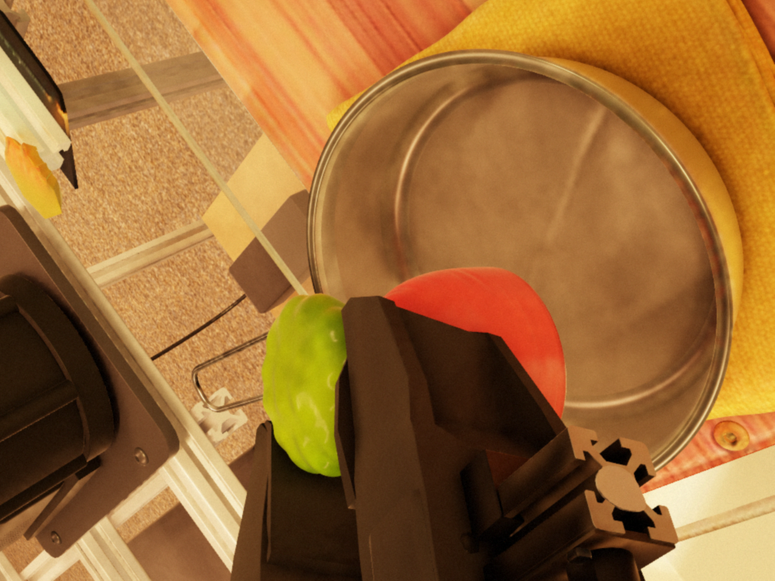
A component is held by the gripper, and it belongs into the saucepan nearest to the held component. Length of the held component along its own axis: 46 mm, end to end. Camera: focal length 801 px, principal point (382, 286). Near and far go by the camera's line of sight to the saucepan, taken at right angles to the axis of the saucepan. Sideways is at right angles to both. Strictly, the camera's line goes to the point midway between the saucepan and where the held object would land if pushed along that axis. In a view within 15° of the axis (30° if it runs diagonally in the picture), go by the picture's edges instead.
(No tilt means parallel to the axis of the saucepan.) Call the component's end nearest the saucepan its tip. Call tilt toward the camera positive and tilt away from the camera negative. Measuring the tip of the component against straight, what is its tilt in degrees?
+3°
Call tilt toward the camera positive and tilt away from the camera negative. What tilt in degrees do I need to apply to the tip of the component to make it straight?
-3°
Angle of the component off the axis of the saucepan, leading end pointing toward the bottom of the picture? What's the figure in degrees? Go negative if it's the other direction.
26
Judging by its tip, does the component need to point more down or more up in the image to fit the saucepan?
up
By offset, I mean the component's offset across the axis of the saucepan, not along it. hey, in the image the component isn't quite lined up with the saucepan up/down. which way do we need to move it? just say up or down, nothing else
up
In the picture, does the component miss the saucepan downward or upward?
It misses downward in the picture.
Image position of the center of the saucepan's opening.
(488, 296)
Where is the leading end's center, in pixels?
(498, 364)
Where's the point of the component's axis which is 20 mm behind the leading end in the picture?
(413, 375)
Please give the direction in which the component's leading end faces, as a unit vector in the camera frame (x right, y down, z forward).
[0.83, -0.04, 0.56]
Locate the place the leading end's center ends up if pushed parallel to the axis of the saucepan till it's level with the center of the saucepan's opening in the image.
(524, 339)
